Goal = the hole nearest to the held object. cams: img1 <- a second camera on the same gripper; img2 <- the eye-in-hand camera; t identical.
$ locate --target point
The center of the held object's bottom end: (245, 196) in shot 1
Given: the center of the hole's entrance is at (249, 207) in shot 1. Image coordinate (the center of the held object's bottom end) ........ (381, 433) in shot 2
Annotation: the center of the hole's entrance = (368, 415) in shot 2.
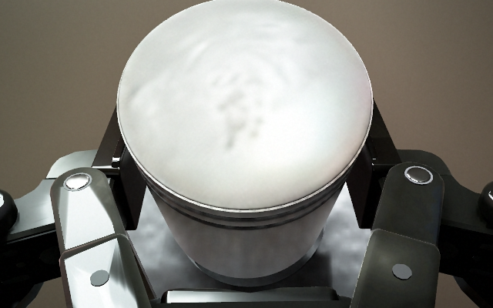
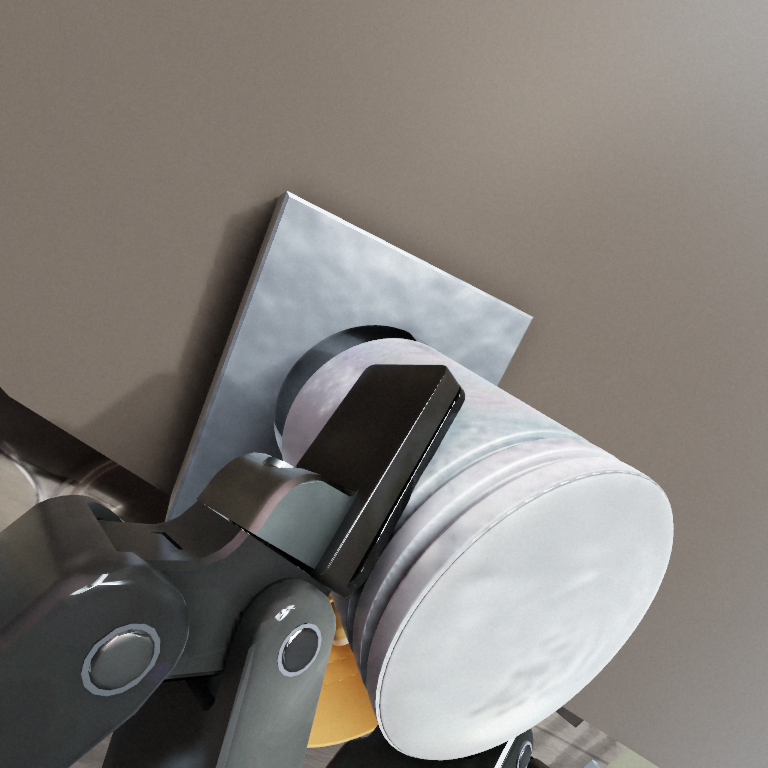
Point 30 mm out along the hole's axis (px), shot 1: (242, 181)
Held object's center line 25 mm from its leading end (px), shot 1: (245, 167)
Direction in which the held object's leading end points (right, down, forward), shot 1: [0.00, 0.44, 0.90]
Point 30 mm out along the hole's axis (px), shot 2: (400, 462)
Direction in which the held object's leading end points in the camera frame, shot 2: [-0.40, -0.37, 0.84]
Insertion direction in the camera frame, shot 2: [-0.31, -0.35, 0.89]
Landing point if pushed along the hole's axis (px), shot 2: (368, 414)
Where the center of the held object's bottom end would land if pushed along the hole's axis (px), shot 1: (248, 206)

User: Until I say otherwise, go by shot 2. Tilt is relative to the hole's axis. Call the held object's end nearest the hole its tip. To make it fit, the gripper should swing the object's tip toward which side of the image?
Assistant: Right

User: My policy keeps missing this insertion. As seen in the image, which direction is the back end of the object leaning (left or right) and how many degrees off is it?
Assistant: Right, 5 degrees

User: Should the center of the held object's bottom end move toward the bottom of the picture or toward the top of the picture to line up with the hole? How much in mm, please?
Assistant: 0.3 mm down

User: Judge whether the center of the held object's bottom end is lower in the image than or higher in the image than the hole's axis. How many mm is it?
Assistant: 0.3 mm higher

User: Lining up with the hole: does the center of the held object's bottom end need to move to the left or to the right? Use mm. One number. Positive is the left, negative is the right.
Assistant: 0.0

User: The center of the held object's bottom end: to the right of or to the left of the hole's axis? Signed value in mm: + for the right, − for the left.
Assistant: 0.0

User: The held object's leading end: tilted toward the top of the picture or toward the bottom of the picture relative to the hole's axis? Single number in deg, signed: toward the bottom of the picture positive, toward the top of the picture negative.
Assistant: -2

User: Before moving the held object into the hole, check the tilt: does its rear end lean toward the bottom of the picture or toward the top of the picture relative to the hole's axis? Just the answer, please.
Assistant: Down
